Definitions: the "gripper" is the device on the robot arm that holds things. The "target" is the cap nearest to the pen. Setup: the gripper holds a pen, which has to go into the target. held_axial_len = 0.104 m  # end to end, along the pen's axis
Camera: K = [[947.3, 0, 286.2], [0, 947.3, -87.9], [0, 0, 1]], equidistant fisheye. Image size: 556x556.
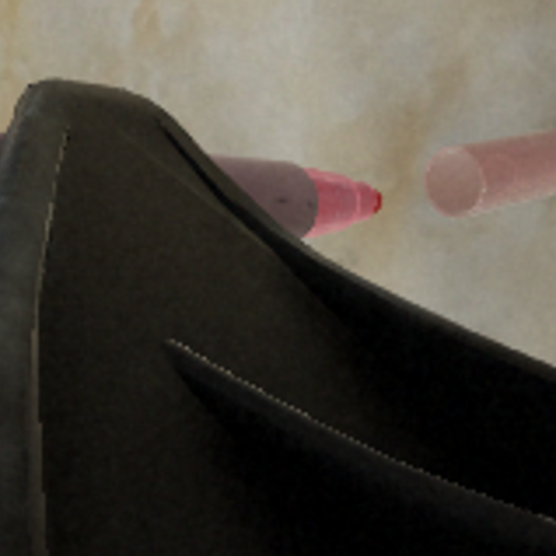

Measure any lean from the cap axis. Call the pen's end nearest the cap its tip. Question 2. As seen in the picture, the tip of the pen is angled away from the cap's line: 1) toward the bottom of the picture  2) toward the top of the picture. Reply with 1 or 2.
1
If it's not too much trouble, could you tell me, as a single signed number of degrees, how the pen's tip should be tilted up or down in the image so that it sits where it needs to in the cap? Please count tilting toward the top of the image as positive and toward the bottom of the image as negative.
+4°
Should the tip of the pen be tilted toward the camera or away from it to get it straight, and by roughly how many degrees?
Toward the camera, 11°
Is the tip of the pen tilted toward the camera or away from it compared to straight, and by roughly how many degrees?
Away from the camera, 11°
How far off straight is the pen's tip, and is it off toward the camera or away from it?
11°, away from the camera
